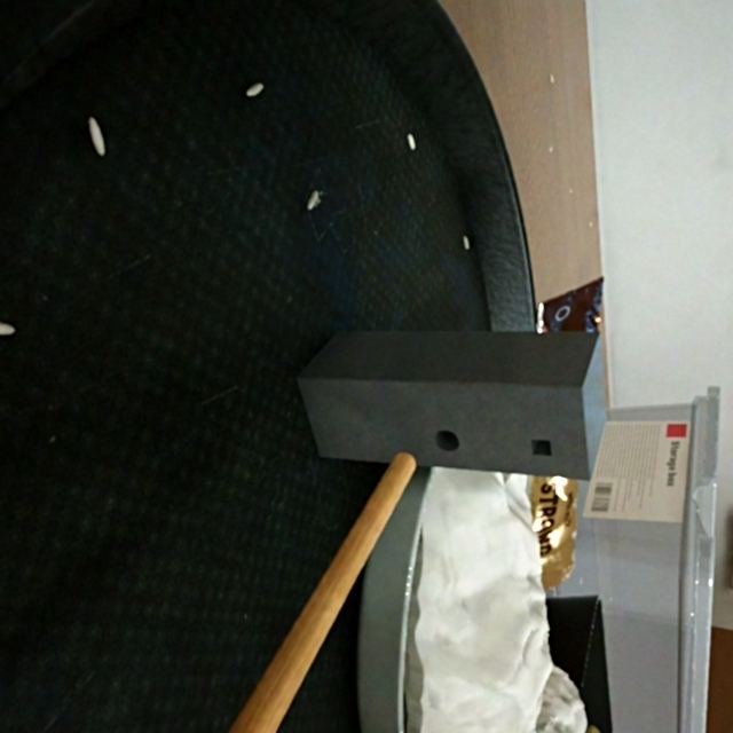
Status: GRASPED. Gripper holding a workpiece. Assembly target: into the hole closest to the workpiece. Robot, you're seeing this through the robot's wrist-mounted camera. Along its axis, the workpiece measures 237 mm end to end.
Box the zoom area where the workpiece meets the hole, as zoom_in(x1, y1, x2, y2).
zoom_in(330, 400, 480, 550)
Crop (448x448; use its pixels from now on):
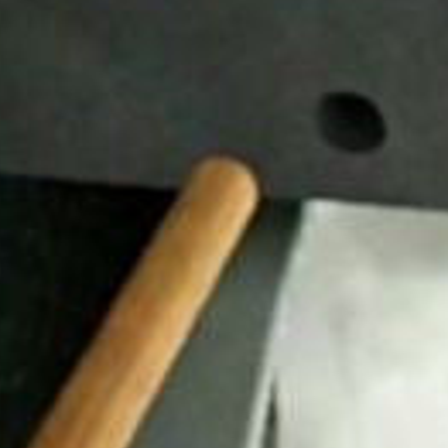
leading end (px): (228, 178)
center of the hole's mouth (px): (349, 122)
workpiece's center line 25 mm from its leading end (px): (109, 389)
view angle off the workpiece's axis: 44.5 deg
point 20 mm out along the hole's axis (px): (267, 276)
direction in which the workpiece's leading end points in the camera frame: [0.39, -0.51, 0.76]
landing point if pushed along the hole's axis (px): (267, 113)
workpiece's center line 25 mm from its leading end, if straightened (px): (106, 386)
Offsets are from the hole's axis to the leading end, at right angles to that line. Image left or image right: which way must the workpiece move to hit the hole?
Image right
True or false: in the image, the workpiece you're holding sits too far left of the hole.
True
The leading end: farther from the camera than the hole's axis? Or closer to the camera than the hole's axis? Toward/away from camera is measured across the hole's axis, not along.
farther
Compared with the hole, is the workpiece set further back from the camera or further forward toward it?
Further back
